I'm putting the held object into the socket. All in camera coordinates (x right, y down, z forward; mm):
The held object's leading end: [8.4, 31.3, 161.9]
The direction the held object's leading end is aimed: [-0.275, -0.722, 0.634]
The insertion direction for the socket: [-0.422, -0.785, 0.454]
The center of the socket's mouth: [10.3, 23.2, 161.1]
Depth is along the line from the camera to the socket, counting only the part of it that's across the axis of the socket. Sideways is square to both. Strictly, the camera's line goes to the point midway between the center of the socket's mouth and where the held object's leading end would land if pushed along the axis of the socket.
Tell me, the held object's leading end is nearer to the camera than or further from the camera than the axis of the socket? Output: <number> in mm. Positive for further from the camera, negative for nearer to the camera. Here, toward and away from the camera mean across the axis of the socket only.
3.7
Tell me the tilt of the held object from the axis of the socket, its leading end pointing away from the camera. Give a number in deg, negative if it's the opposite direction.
12
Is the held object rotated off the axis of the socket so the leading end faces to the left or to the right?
right
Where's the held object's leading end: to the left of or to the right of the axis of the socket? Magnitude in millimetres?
left, 5.4 mm
